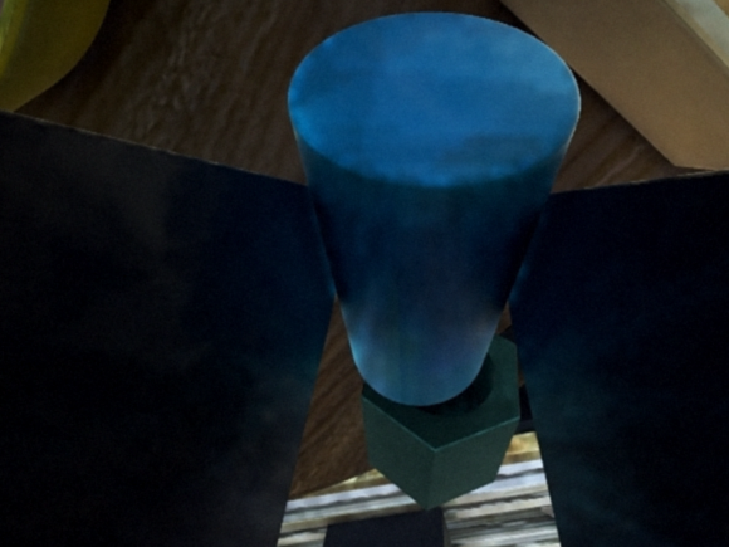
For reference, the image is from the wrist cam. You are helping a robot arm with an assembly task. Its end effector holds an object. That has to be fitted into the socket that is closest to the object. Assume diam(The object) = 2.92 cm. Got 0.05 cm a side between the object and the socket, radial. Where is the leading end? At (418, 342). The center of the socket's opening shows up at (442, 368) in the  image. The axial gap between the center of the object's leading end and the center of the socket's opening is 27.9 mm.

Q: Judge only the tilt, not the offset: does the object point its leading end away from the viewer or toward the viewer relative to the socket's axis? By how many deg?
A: 13 deg away
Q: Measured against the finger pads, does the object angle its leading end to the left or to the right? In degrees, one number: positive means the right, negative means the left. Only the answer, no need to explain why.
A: 1
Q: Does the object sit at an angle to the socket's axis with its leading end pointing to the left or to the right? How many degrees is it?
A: 1 deg left
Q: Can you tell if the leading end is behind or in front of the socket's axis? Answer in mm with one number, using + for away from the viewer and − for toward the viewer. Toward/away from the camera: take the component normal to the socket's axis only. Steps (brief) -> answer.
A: Leading end at (418, 342), socket at (442, 368)
Gap along the axis ≈ 27.9 mm
Pushed straight in, it lands at (414, 406)
Its miss has a component of 41.2 px toward the viewer
Scale that way ≈ 3.06 px/mm
Offset = 41.2 / 3.06 = 13.5 mm
Answer: -13.5
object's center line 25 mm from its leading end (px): (421, 278)
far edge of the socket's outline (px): (445, 328)
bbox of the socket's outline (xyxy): [390, 328, 495, 415]
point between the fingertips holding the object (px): (417, 220)
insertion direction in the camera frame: [0.00, 0.70, 0.71]
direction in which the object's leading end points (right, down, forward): [0.01, 0.52, 0.85]
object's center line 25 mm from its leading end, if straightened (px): (422, 254)
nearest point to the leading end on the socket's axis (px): (451, 301)
